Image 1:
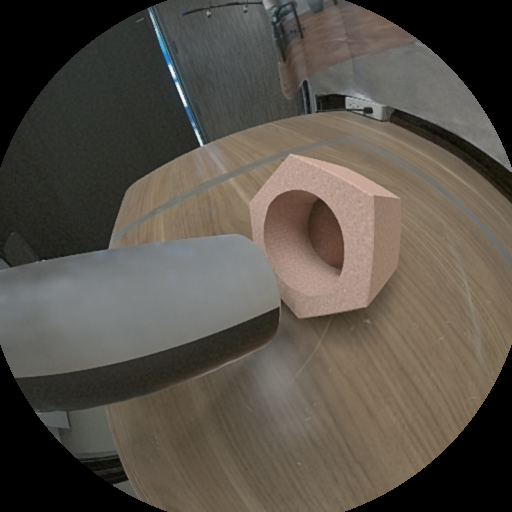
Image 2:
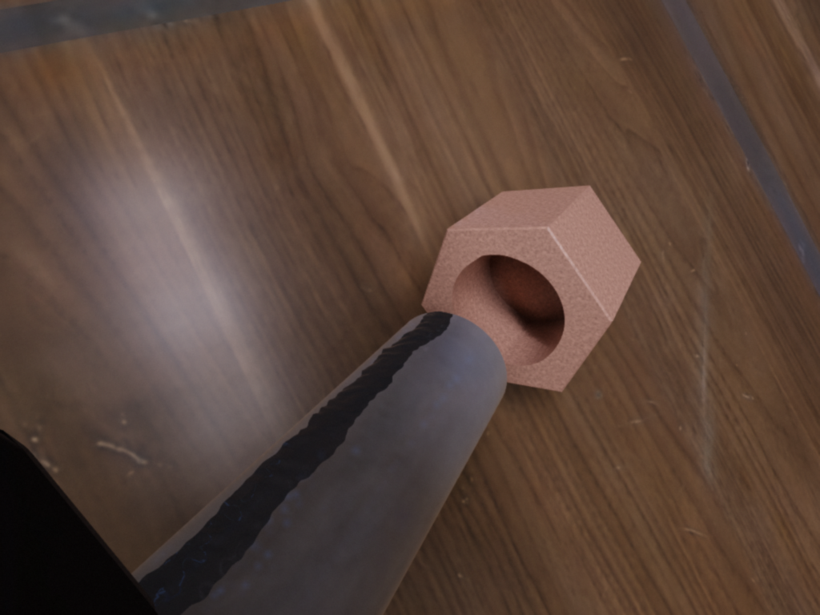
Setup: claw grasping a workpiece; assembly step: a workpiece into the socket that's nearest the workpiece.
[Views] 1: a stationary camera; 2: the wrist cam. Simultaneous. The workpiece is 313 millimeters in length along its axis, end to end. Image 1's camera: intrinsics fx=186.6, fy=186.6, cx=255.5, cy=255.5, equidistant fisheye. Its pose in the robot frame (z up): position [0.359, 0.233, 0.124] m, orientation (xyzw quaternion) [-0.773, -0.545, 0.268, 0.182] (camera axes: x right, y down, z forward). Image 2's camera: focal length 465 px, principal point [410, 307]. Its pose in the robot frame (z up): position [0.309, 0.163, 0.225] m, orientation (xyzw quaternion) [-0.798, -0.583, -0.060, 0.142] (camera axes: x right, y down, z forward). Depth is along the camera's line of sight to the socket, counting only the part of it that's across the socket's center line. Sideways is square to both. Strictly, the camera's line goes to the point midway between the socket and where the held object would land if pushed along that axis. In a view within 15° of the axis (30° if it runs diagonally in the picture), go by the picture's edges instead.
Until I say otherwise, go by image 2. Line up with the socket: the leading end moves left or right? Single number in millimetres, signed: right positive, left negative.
+2.1
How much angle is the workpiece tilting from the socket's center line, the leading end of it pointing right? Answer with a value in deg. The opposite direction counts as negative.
-2
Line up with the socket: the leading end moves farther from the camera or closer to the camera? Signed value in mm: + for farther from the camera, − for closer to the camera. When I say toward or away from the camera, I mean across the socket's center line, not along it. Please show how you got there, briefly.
Image 2: leading end at [449, 366], socket at [504, 312]
Image 1: leading end at [242, 291], socket at [297, 243]
Let g be the gap along the axis, d the offset away from image 2's camera, and s the offset to the right in image 2
s ≈ -2.1 mm
In image 2 it looks 28.8 mm out along the axis: 0.59 g + 0.81 d + 0.01 s = 28.8
In image 1 it looks 12.1 mm across the axis (down is positive): 0.86 d + 0.5 s = 12.1
Solving: g = 27.9 mm, d = 15.3 mm
Final answer: -15.3
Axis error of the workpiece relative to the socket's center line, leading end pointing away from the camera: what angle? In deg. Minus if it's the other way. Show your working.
Leading end at [449, 366]
50 mm back along its center line: [382, 451]
If it were straight, that would be at [370, 456]
The difference has a component of 10.2 px closer to the camera
At about 1.8 px/mm, that's 10.2 / 1.8 = 5.7 mm
Its back end leans asin(5.7 / 50) = 7° that way, so its leading end points farther from the camera
Final answer: +7
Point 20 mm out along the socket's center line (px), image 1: [261, 254]
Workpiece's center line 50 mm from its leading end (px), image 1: [112, 325]
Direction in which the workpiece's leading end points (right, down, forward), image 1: [0.77, -0.14, 0.62]
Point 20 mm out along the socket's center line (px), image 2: [483, 337]
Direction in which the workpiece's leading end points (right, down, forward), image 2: [0.46, -0.39, 0.80]
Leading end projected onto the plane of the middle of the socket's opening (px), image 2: [481, 331]
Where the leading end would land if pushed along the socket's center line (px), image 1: [290, 272]
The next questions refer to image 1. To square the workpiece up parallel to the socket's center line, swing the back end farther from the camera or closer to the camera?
Farther
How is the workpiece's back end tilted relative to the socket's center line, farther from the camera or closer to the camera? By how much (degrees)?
Closer, 5°
